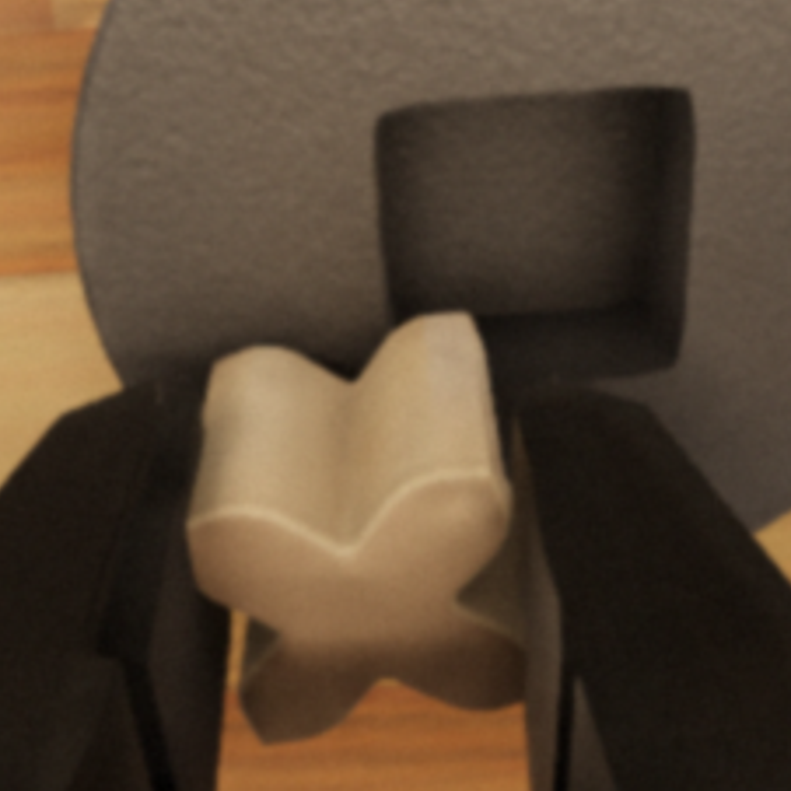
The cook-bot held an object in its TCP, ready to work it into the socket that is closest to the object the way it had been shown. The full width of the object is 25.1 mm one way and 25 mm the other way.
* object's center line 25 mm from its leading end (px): (366, 614)
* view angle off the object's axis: 33 degrees
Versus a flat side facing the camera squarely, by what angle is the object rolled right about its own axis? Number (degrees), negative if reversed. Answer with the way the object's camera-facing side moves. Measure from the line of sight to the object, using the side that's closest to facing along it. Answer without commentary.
-13
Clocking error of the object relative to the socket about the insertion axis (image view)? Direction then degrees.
CCW 8 deg
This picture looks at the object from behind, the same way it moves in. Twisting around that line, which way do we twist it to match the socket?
Clockwise.
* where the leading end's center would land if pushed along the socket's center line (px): (368, 428)
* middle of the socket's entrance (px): (534, 248)
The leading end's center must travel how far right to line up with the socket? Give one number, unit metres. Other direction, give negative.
0.0174
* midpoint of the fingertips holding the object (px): (365, 496)
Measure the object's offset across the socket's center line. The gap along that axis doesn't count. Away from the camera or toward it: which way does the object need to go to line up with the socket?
toward
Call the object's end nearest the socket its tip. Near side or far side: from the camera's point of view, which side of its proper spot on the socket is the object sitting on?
Far side
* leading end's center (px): (368, 439)
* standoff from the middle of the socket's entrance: 0.0021 m
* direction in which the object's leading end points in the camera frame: [-0.01, -0.56, 0.83]
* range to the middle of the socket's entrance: 10.7 cm
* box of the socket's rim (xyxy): [367, 80, 702, 393]
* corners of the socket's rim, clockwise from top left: (367, 105), (702, 80), (680, 373), (390, 393)
